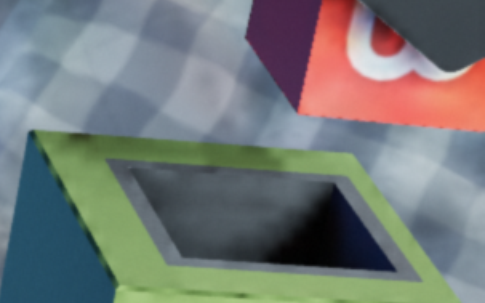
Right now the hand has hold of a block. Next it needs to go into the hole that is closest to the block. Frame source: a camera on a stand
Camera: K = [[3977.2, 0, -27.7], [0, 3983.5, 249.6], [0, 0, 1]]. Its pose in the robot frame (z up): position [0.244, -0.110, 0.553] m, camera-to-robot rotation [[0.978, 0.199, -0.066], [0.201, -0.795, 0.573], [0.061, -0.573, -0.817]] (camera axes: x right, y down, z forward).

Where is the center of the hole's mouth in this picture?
(260, 218)
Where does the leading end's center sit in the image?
(367, 85)
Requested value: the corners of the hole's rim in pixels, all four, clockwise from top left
(128, 167), (334, 182), (397, 272), (182, 257)
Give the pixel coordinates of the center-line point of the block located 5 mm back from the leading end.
(374, 53)
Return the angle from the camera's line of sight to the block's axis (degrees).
71.0 deg
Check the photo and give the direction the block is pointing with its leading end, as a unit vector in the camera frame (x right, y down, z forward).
[-0.17, 0.91, 0.38]
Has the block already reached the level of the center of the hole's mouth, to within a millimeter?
no
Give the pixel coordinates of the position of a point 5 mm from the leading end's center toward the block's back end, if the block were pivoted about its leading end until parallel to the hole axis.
(374, 53)
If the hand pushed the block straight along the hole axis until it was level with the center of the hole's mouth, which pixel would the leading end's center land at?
(338, 219)
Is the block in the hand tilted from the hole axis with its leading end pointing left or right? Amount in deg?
left, 0.7 deg
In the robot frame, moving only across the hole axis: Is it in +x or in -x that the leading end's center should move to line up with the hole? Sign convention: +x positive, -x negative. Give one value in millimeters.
-11.3
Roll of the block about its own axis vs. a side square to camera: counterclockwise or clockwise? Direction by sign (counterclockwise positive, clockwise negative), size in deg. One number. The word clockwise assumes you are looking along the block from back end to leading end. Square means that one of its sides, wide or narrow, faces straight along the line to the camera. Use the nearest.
20.6
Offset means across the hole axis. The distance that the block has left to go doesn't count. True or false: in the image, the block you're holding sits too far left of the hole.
False
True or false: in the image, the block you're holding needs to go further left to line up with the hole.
True
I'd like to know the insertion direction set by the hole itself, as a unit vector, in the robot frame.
[0.00, -0.53, -0.85]
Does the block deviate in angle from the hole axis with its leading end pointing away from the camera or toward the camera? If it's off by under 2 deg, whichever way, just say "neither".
neither
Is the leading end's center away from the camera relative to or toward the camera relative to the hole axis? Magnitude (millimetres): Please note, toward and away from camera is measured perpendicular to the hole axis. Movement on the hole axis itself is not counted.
away, 6.2 mm
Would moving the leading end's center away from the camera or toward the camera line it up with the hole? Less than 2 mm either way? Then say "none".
toward
